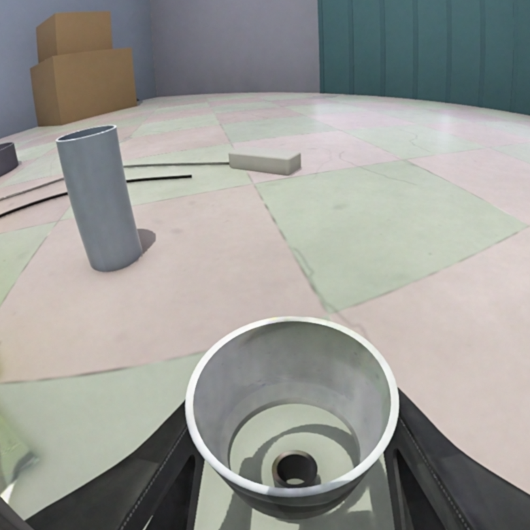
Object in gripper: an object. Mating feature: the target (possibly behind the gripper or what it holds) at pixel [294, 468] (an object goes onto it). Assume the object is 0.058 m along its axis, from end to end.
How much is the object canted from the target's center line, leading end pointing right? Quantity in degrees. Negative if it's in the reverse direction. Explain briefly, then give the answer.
Leading end at (294, 456)
50 mm back along its center line: (292, 407)
If it were straight, that would be at (292, 392)
The difference has a component of 0.9 px left
At about 3.68 px/mm, that's 0.9 / 3.68 = 0.2 mm
Its rear end leans asin(0.2 / 50) = 0° that way
So: 0
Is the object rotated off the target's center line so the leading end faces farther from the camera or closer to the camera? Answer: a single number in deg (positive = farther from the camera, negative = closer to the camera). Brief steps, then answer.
If it were straight, the object would be seen about 22° from end-on
It's seen about 16° from end-on
Its rear end leans 22 - 16 = 6° closer to the camera, so its leading end points farther from the camera
So: 6
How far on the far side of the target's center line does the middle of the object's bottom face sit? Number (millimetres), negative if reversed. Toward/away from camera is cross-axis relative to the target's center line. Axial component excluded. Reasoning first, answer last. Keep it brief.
Leading end at (294, 456), target at (294, 468)
Gap along the axis ≈ 3.9 mm
Pushed straight on, it lands at (294, 460)
Its miss has a component of 8.4 px farther from the camera
Scale that way ≈ 2.14 px/mm
Offset = 8.4 / 2.14 = 3.9 mm
So: 3.9
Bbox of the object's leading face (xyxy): [225, 400, 363, 519]
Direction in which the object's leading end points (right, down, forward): [0.04, 0.87, 0.49]
